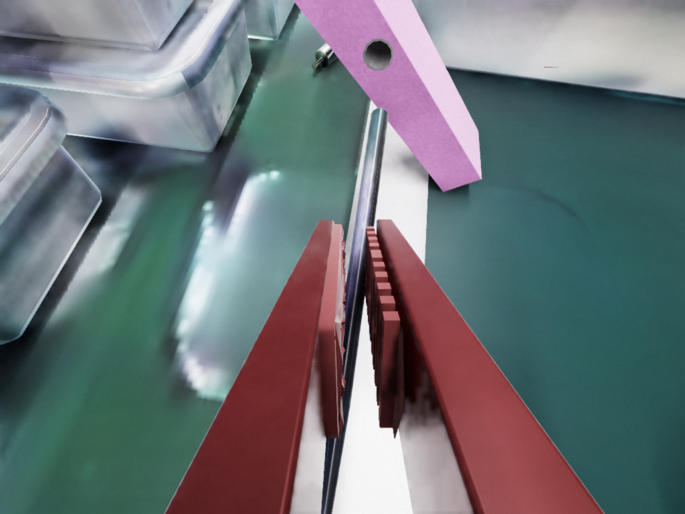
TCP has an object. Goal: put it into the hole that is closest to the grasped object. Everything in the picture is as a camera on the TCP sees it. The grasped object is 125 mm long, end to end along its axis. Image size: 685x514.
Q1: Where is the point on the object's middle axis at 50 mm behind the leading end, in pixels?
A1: (359, 261)
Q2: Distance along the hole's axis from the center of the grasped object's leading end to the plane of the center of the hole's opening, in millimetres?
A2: 23.4 mm
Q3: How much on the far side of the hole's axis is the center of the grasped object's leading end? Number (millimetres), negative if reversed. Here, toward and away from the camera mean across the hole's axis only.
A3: 3.5
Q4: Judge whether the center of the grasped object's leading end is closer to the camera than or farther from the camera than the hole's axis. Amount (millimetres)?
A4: farther, 3.5 mm
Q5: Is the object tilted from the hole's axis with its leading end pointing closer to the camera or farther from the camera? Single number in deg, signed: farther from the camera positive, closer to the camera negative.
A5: -12
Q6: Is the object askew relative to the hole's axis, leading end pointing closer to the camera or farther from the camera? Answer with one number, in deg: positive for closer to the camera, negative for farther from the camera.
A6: 12
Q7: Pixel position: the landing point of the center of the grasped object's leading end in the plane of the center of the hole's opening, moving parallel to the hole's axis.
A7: (386, 66)
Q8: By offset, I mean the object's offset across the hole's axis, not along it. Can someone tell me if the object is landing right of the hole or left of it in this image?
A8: It's landing right of it.
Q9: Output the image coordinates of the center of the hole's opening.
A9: (378, 55)
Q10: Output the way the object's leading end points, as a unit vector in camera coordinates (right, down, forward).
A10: [0.15, -0.96, 0.22]
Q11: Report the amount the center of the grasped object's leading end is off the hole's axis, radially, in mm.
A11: 4.8 mm
